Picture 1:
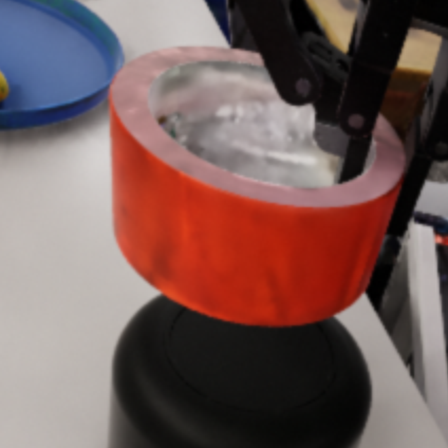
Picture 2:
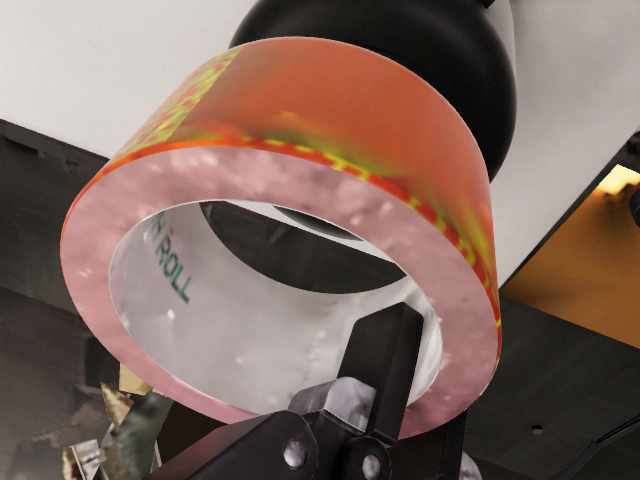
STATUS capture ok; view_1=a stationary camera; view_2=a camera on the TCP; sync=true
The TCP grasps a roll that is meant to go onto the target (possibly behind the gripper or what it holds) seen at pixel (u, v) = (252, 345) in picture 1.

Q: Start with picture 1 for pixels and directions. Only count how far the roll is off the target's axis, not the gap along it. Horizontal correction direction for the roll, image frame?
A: right
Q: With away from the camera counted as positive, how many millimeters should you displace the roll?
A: -5.3 mm
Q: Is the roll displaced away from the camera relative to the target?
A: Yes
